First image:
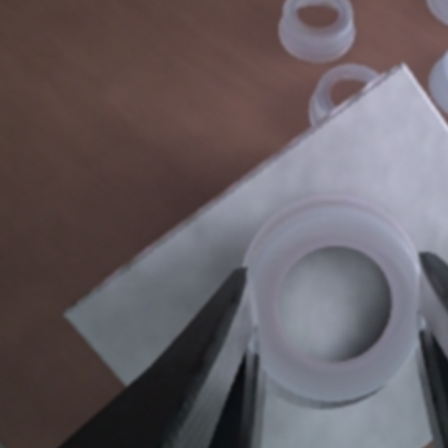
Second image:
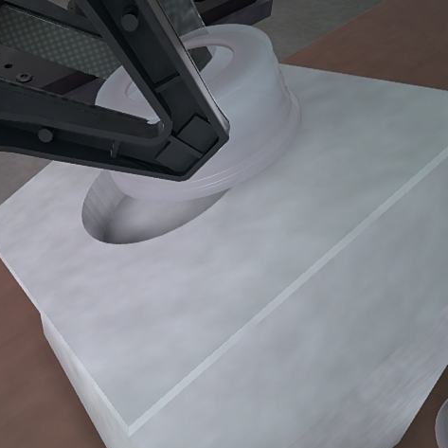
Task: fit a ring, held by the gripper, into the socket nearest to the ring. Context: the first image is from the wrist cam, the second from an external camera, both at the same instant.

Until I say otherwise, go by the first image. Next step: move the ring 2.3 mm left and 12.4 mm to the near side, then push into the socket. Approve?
No. That move goes the wrong way. Swing the ring's rear end 8.5° to the far side, pivoting on its leading end. Shift the ring 2.3 mm left and 12.4 mm to the far side. Then push it straight in.
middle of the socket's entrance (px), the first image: (327, 323)
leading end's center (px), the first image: (332, 283)
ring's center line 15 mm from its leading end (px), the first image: (334, 300)
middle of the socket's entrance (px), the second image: (161, 174)
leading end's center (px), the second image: (201, 141)
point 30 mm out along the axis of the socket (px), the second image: (99, 72)
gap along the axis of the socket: 4.9 mm
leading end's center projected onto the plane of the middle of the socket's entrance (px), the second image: (209, 156)
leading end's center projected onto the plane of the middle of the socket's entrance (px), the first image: (331, 276)
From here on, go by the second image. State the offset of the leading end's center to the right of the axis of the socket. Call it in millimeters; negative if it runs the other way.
11.7
